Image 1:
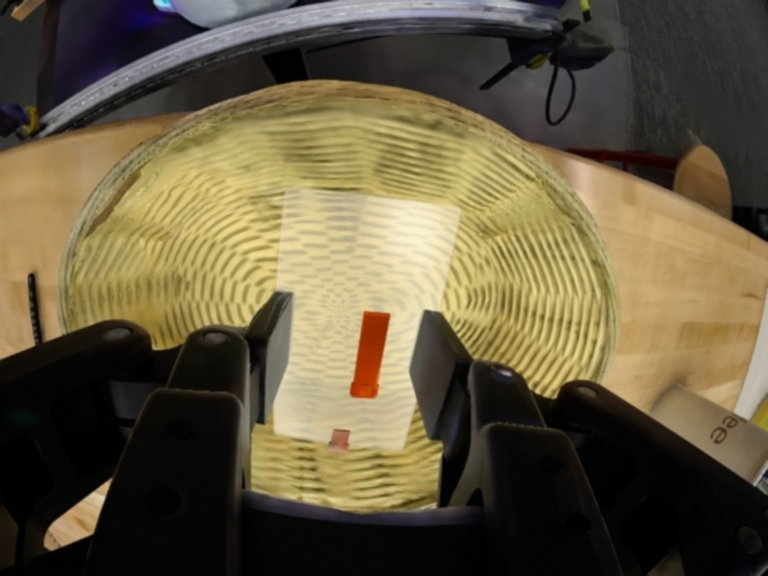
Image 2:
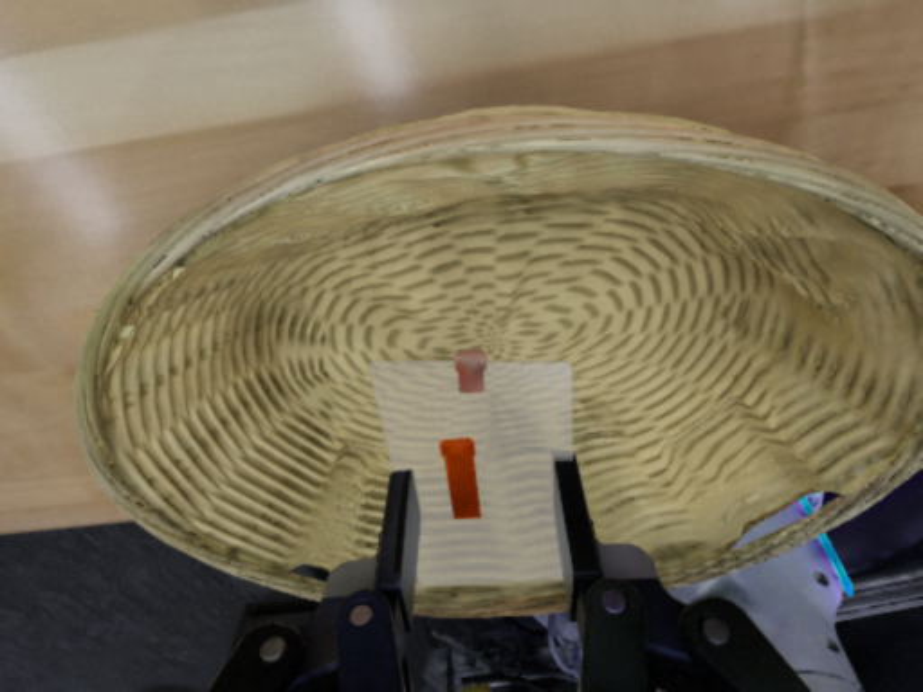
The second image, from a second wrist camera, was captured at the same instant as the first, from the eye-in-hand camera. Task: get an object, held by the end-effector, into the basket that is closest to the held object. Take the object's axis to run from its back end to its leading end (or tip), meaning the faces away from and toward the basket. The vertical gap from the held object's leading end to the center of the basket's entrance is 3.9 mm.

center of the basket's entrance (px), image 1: (334, 366)
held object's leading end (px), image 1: (352, 341)
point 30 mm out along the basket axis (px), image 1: (330, 421)
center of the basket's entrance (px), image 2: (498, 446)
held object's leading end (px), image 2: (484, 486)
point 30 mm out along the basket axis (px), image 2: (503, 543)
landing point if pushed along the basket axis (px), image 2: (484, 475)
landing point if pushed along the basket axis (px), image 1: (352, 336)
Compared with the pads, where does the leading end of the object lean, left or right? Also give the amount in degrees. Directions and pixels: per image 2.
Can't tell exactly from this view: somewhere between 38° left and 12° right. I'd look again from closer, or from another side.
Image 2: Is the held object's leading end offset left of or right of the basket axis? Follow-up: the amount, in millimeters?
4 mm left
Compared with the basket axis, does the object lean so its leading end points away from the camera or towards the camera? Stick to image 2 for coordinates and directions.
away
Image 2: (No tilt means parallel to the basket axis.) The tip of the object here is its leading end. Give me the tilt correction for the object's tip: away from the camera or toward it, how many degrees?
Toward the camera, 4°
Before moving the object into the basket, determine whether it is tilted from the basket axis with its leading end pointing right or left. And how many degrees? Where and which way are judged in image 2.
2° right
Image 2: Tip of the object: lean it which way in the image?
Left
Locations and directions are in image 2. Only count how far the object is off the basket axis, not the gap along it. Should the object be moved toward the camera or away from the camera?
toward the camera
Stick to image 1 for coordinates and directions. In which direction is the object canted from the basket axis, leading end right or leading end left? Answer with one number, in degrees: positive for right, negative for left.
-1
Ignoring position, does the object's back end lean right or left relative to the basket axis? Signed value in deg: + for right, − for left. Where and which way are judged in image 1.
1
